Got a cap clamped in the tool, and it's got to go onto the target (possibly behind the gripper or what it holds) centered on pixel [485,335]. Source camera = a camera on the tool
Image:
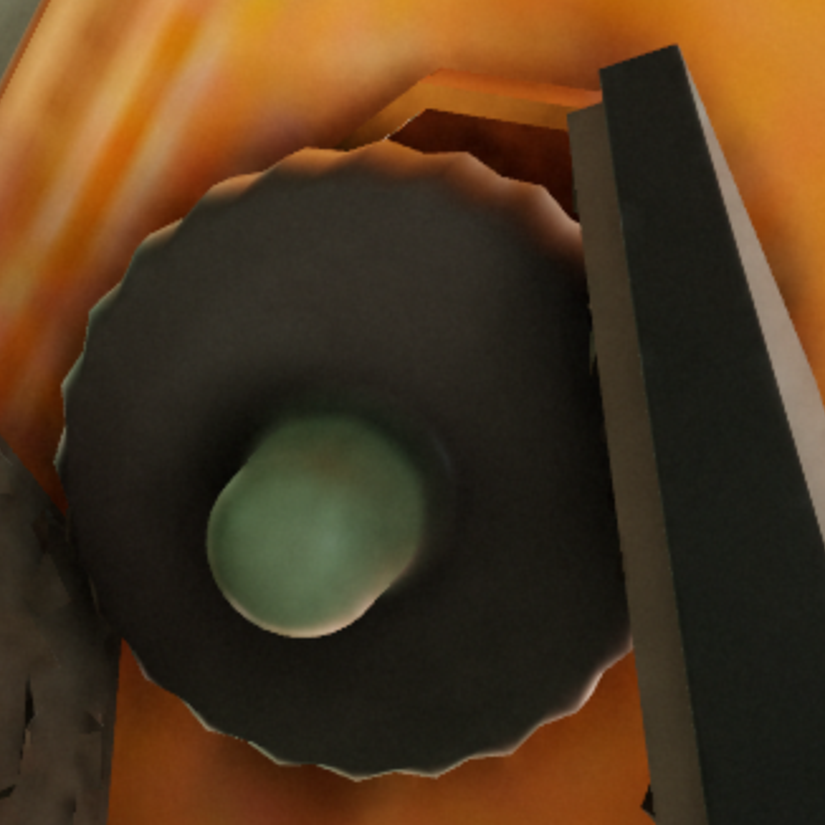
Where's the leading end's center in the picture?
(388, 444)
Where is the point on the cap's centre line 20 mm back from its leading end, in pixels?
(306, 536)
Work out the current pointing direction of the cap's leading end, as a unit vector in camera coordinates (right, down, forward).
[0.21, -0.19, 0.96]
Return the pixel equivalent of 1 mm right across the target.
16.8
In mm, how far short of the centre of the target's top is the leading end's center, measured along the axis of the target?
3.1 mm
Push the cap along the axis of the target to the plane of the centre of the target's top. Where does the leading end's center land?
(400, 429)
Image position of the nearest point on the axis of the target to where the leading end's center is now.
(475, 348)
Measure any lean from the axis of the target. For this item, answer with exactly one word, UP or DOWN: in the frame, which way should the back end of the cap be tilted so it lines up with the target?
DOWN
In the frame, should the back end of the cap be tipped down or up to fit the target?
down
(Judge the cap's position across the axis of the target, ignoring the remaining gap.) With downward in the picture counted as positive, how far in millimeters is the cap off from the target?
+6.1 mm
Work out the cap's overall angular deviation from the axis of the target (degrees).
3°
